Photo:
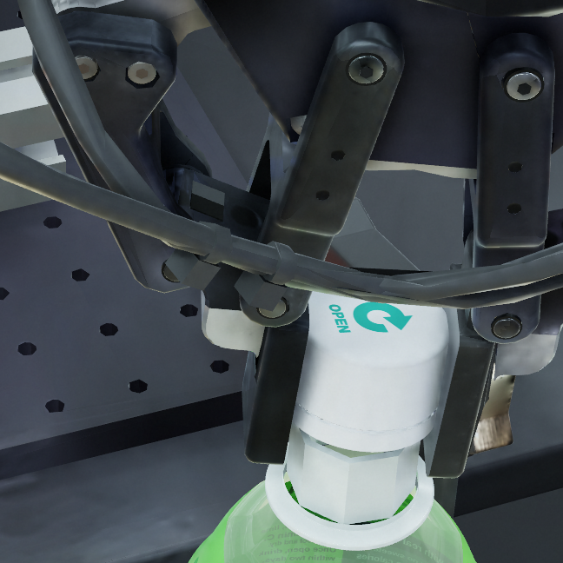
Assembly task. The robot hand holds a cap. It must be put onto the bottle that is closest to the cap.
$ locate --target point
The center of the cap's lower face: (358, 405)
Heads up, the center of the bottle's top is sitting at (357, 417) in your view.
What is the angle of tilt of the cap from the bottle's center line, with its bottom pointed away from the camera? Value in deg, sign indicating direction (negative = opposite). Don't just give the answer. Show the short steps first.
Bottom at (358, 405)
20 mm back along its center line: (373, 318)
If it were straight, that would be at (365, 327)
The difference has a component of 10.3 px away from the camera
At about 3.69 px/mm, that's 10.3 / 3.69 = 2.8 mm
Its top leans asin(2.8 / 20) = 8° that way, so its bottom points towards the camera
=> -8
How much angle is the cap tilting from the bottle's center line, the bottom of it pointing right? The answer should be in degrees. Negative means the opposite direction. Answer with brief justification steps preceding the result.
Bottom at (358, 405)
20 mm back along its center line: (373, 318)
If it were straight, that would be at (365, 327)
The difference has a component of 6.2 px right
At about 5.45 px/mm, that's 6.2 / 5.45 = 1.1 mm
Its top leans asin(1.1 / 20) = 3° that way, so its bottom points left
=> -3
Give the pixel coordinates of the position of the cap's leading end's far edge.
(362, 360)
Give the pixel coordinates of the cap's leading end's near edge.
(354, 453)
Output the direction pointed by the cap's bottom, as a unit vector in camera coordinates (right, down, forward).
[-0.11, 0.80, 0.59]
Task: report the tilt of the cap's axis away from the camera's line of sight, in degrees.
54
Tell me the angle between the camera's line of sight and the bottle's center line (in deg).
46
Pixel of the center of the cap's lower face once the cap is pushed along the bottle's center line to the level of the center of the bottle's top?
(357, 416)
